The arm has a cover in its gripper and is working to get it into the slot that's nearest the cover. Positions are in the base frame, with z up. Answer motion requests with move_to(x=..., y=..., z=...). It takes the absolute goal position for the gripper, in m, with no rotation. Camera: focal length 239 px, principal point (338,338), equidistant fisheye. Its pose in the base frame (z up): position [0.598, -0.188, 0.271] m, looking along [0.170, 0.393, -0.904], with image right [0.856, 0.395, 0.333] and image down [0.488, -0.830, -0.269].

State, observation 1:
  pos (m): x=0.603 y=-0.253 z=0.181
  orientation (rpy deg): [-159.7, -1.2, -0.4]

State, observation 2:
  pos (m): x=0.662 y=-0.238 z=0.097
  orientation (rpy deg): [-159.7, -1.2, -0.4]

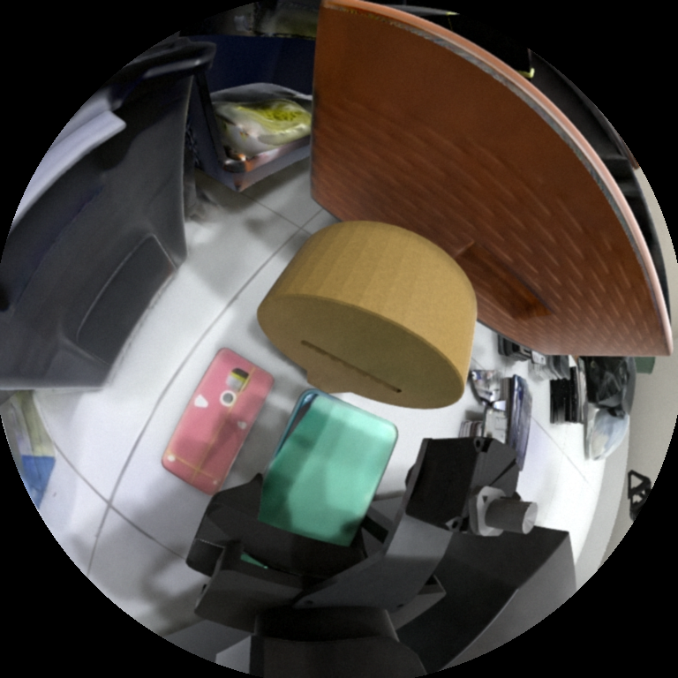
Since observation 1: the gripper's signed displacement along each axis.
x=0.059 y=0.015 z=-0.084
